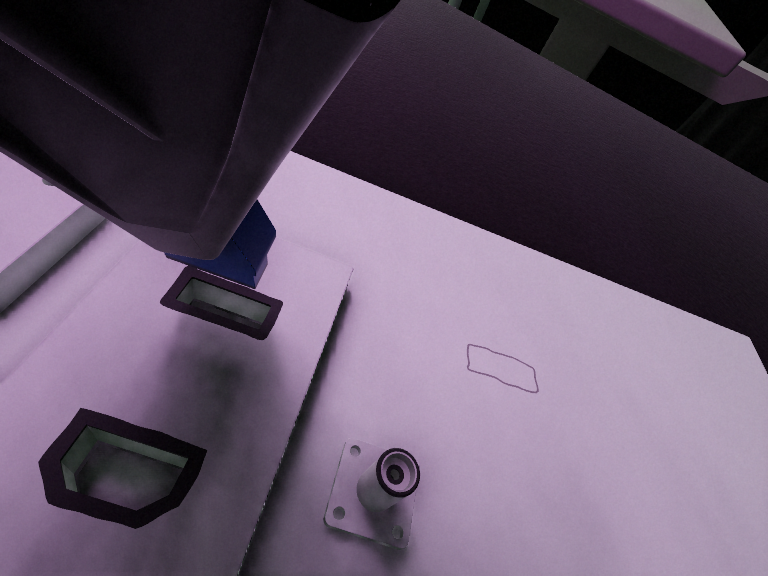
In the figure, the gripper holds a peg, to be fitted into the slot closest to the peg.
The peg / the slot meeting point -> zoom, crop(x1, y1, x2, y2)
crop(110, 190, 300, 380)
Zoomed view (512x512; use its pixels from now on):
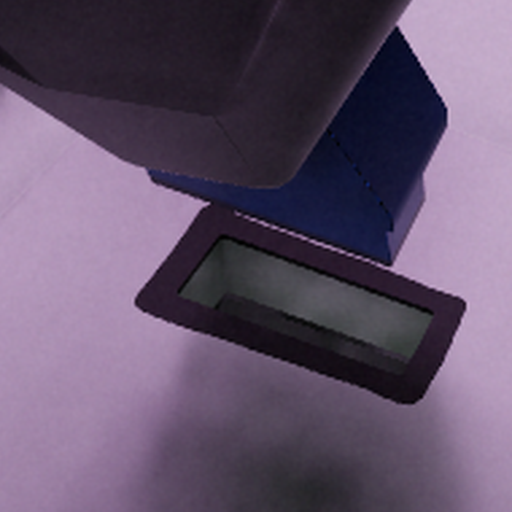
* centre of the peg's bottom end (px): [292, 191]
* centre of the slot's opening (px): [310, 303]
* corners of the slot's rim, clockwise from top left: [220, 231], [437, 311], [402, 377], [172, 294]
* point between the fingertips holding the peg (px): [261, 94]
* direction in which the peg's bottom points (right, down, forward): [-0.22, 0.41, 0.89]
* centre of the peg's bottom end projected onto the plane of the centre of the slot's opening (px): [292, 294]
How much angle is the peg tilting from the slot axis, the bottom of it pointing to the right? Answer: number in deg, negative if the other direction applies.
7
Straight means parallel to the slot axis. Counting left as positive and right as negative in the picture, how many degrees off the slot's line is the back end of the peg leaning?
7°
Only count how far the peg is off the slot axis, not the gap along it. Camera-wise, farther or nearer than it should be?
Farther
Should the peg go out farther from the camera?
No
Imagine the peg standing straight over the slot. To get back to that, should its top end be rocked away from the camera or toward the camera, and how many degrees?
Away from the camera, 13 degrees.
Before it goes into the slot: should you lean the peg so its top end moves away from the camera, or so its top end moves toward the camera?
away
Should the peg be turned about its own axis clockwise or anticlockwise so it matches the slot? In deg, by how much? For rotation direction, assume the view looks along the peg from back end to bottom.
0 degrees
